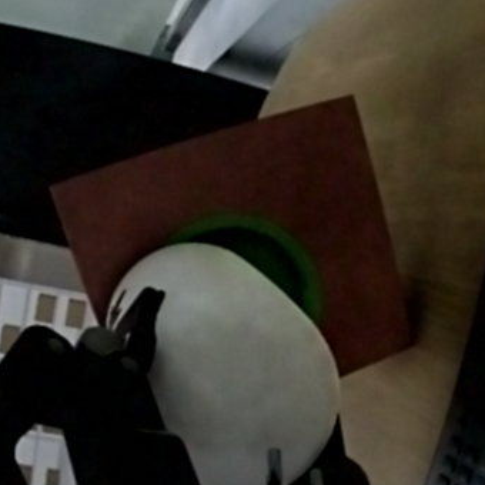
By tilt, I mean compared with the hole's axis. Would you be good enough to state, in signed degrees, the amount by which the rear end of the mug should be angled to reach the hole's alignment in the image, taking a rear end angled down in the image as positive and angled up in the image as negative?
-2°
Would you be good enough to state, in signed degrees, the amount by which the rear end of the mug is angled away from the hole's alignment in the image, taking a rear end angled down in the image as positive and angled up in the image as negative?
+2°
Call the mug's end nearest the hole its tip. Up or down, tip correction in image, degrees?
Down 2°
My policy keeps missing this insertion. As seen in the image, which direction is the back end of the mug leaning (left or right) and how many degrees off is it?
Left, 2 degrees
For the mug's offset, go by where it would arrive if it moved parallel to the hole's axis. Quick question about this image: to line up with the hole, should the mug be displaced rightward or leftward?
It should be displaced rightward.
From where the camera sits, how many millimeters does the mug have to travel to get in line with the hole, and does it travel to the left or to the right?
18.7 mm, to the right
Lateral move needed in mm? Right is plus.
18.7 mm
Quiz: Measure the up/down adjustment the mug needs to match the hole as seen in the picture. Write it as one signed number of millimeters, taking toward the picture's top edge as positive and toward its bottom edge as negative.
+4.1 mm
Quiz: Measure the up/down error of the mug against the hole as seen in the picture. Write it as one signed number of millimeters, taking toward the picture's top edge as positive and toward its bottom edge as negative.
-4.1 mm
